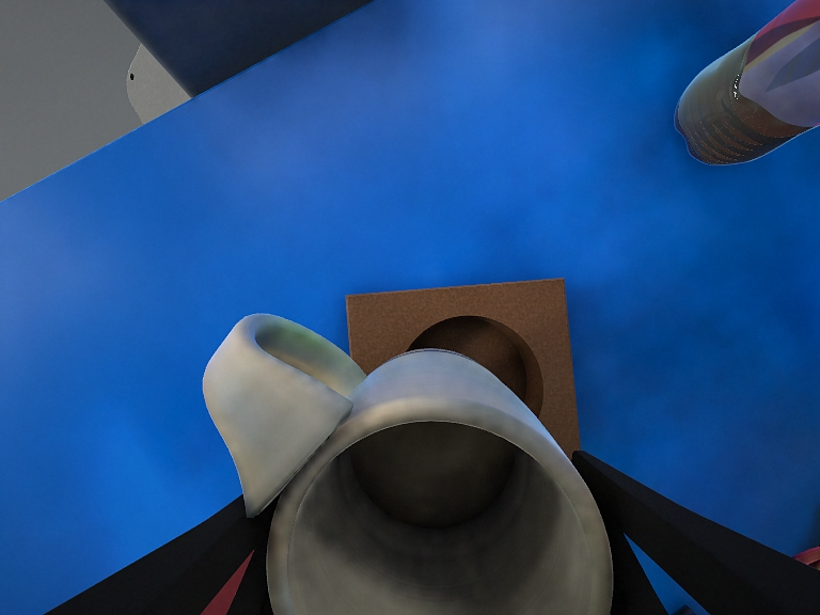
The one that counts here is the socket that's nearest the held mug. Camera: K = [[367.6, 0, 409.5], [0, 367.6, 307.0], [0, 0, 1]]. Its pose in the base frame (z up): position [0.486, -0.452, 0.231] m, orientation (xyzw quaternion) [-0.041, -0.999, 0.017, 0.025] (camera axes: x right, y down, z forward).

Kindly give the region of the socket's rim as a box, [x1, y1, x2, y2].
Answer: [395, 316, 542, 465]

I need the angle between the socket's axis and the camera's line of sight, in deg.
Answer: 16°

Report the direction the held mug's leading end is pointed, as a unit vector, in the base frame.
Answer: [-0.08, 0.01, -1.00]

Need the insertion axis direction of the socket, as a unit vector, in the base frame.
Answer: [0.00, 0.00, -1.00]

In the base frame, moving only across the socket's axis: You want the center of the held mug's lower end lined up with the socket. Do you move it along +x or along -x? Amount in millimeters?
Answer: -x, 25.1 mm

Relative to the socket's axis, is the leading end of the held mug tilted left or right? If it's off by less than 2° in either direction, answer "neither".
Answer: right

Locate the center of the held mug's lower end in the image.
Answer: (431, 431)

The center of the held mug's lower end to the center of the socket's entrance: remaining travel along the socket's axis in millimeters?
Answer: 22.6 mm

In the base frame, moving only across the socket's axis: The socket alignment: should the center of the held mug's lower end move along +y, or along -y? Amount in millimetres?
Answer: -y, 13.2 mm

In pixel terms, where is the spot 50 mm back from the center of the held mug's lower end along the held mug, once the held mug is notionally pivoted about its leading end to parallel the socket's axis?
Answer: (446, 474)

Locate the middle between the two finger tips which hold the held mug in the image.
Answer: (432, 474)

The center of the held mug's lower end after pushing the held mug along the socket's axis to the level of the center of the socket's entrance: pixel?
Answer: (426, 418)

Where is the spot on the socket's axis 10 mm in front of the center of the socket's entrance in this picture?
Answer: (474, 394)

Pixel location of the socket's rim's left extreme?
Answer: (394, 391)

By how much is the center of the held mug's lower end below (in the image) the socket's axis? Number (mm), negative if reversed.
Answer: 15.3

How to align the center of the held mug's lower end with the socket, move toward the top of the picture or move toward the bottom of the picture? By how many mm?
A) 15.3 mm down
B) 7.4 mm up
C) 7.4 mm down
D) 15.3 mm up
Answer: D

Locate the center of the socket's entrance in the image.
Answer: (470, 390)

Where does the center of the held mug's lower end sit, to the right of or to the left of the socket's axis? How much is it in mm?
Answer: left, 23.9 mm

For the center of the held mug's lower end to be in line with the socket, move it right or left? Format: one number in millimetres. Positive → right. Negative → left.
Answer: 23.9

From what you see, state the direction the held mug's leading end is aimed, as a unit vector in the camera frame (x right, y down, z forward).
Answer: [0.03, 0.04, 1.00]

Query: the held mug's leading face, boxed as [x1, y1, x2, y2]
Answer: [349, 348, 514, 515]

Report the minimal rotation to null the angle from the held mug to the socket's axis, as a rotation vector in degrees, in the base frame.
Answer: [-1, -5, 0]
